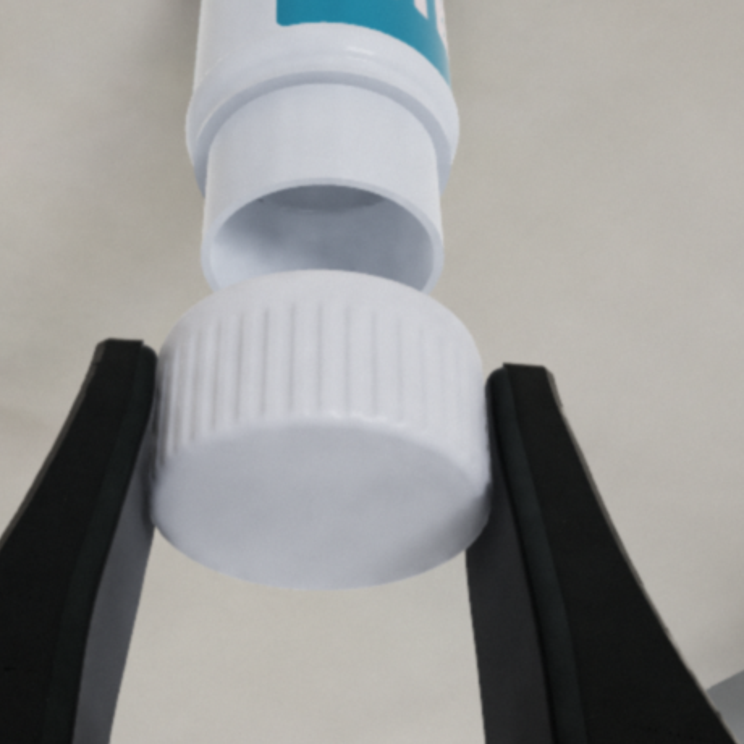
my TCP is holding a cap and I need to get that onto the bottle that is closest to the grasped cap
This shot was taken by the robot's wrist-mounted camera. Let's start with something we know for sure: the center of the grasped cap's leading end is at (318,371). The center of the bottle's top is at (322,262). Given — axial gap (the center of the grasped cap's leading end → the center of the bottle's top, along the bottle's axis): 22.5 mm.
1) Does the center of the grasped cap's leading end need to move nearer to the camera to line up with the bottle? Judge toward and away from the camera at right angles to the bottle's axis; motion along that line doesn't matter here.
no
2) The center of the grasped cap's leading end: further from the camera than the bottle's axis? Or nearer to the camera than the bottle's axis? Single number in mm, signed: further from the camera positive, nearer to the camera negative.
-8
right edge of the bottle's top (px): (444,261)
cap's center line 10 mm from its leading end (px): (318,448)
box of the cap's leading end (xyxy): [158, 267, 480, 458]
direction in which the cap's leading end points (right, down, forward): [0.03, -0.76, 0.65]
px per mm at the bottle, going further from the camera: 5.1
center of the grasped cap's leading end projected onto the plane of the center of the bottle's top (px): (318,221)
